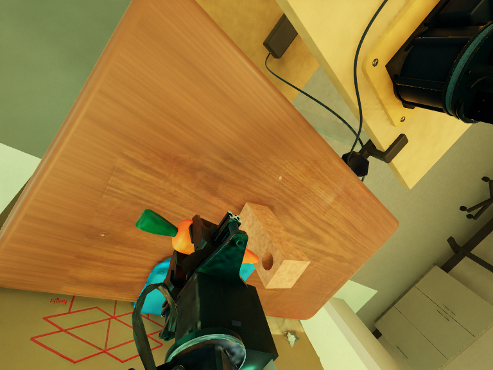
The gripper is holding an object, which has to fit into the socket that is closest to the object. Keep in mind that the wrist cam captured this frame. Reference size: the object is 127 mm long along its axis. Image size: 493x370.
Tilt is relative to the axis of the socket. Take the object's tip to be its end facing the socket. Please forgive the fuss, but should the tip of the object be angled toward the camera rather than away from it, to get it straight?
Yes

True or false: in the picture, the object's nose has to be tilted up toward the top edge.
True

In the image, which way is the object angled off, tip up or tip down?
Tip down

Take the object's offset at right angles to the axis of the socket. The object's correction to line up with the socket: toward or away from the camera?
Toward

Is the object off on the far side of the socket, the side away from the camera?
Yes

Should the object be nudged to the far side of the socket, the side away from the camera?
No
